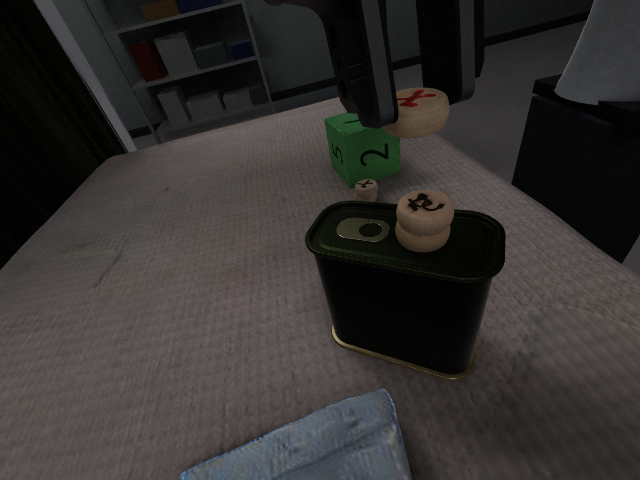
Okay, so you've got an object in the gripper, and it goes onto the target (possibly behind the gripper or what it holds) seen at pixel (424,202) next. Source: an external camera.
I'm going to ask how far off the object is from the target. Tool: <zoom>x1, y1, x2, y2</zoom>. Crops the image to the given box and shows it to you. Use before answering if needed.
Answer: <zoom>270, 90, 480, 300</zoom>
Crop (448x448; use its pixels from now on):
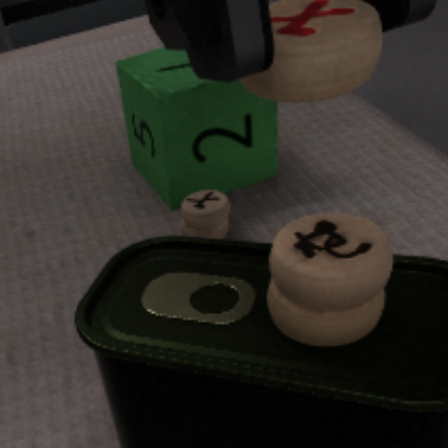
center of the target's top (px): (330, 240)
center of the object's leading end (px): (305, 74)
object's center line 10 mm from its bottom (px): (307, 18)
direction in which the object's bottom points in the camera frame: [0.17, 0.71, 0.68]

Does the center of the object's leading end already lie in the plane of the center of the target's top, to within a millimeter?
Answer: no
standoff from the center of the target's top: 33.9 mm

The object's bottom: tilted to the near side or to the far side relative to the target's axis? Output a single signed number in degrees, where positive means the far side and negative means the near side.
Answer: 4

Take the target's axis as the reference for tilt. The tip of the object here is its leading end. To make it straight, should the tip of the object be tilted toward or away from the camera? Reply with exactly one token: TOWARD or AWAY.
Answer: TOWARD

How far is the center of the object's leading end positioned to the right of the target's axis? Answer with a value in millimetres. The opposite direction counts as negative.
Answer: -5.3

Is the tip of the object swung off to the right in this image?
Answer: No.

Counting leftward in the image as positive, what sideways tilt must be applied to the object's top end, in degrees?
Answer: 2°

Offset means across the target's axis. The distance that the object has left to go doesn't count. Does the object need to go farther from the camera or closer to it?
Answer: Closer to the camera, by 3.8 mm.

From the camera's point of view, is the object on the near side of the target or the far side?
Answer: The far side.
